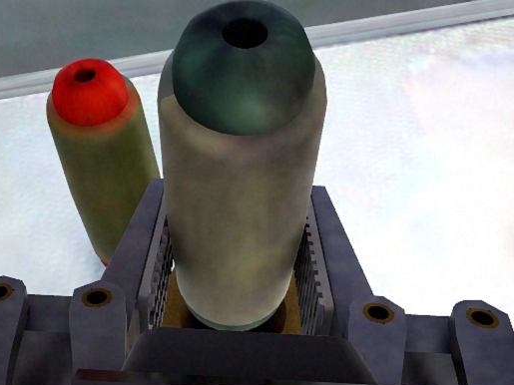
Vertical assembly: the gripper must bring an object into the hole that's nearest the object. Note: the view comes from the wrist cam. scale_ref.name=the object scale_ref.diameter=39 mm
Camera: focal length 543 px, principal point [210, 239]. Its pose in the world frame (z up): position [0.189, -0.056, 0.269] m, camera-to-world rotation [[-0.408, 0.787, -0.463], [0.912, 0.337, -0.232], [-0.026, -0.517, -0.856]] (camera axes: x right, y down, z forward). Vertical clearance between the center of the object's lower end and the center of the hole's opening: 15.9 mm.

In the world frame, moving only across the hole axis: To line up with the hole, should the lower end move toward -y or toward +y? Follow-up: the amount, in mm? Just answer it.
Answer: +y, 1.7 mm
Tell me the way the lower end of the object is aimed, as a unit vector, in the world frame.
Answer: [-0.08, -0.04, -1.00]
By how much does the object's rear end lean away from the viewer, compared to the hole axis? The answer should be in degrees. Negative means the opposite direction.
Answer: -5
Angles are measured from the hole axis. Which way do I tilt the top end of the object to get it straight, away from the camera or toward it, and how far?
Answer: Away from the camera, 5 degrees
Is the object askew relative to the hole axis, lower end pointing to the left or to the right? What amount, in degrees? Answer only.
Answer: Left, 1°
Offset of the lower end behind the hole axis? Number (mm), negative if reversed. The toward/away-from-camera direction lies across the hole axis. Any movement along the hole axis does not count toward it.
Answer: +4.2
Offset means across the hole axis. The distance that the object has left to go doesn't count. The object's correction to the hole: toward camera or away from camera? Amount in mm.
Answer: Toward camera, 4.2 mm.
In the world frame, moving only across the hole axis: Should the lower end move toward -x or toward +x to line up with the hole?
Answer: +x
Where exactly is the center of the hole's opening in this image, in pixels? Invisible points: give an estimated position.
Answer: [232, 310]
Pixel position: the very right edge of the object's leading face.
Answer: [284, 282]
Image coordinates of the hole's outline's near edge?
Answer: [231, 362]
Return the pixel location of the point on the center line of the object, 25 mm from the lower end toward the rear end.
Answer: [234, 252]
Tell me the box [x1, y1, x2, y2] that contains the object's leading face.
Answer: [180, 235, 284, 331]
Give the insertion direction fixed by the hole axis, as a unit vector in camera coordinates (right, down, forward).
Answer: [0.03, 0.52, 0.86]
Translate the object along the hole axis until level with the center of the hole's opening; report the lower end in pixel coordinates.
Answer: [232, 300]
